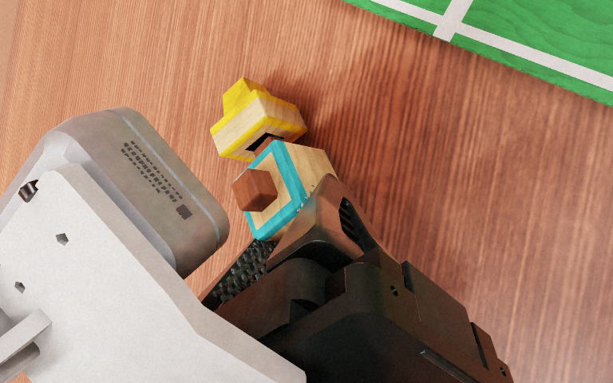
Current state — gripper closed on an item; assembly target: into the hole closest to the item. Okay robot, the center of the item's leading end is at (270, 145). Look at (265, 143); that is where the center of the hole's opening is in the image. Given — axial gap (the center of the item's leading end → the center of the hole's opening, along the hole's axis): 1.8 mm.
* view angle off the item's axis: 58°
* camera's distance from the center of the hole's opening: 20.8 cm
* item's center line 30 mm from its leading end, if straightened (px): (294, 201)
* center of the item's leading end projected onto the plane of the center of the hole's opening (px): (268, 141)
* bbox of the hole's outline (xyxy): [244, 132, 285, 154]
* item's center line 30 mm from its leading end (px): (293, 199)
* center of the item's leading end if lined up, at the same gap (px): (266, 146)
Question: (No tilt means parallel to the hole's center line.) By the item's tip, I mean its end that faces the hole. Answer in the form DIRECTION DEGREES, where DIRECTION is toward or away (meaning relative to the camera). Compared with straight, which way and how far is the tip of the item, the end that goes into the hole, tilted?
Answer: away 5
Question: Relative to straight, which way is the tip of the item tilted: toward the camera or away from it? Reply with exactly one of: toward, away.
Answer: away
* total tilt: 5°
